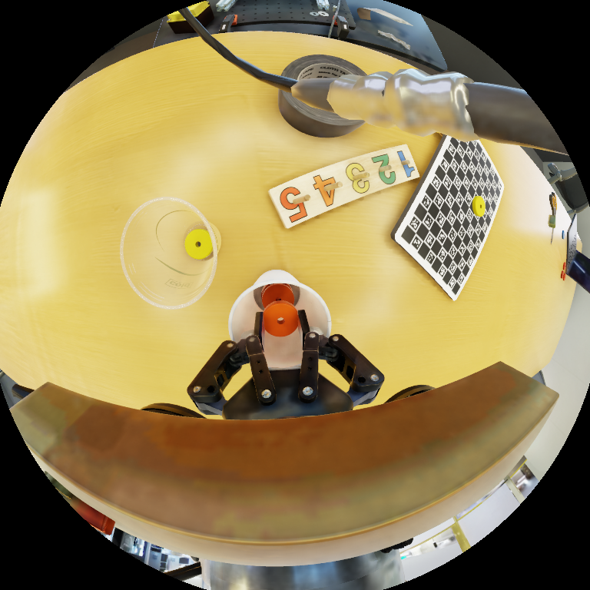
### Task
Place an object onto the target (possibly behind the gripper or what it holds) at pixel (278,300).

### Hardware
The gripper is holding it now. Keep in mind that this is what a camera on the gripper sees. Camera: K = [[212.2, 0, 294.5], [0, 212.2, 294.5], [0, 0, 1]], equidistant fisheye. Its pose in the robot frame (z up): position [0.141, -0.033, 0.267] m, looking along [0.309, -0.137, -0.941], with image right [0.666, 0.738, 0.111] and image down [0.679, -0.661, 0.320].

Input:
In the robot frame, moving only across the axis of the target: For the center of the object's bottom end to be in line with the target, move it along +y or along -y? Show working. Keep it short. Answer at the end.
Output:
Move right ≈ -0.2 mm, along [0.61, 0.79, 0.00]
Move to the far side ≈ -6.9 mm, along [0.79, -0.61, 0.00]
y: -0.2 × 0.79 + -6.9 × -0.61 = 4.1 mm
Final answer: +y
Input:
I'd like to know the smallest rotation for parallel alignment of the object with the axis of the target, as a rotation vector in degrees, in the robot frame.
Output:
[1, 0, 0]
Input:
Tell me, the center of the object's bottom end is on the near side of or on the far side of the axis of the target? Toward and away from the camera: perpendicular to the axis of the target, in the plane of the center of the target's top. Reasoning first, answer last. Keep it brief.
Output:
Leading end at (280, 317), target at (278, 300)
Gap along the axis ≈ 31.0 mm
Pushed straight on, it lands at (279, 306)
Its miss has a component of 5.5 px to the far side
Scale that way ≈ 0.8 px/mm
Offset = 5.5 / 0.8 = 6.9 mm
Final answer: Far side
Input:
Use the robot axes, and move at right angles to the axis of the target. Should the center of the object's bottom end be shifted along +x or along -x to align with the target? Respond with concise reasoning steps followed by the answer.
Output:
Move right ≈ -0.2 mm, along [0.61, 0.79, 0.00]
Move to the far side ≈ -6.9 mm, along [0.79, -0.61, 0.00]
x: -0.2 × 0.61 + -6.9 × 0.79 = -5.6 mm
Final answer: -x
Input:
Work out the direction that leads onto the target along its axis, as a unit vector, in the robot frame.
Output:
[0.00, 0.00, -1.00]
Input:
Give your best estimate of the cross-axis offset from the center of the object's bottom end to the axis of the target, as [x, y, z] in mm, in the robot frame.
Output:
[-5.6, 4.1, 0.0]
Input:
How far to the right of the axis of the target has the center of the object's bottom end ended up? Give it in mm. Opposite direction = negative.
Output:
0.2
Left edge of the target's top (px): (262, 302)
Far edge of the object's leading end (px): (282, 333)
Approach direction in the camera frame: [-0.11, -0.32, 0.94]
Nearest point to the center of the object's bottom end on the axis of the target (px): (279, 311)
